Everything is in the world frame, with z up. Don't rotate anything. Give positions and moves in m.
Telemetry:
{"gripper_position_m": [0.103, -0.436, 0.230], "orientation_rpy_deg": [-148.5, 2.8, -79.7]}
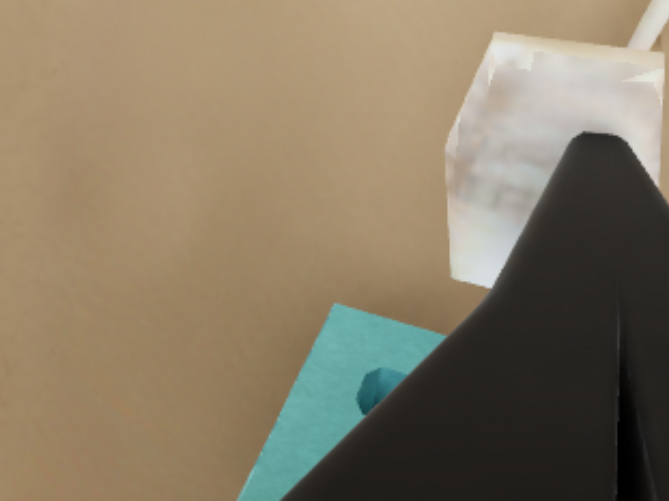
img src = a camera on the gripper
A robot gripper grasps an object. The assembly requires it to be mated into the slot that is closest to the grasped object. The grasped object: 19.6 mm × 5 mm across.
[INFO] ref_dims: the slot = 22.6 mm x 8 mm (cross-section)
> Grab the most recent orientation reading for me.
[-148.5, 2.8, -79.7]
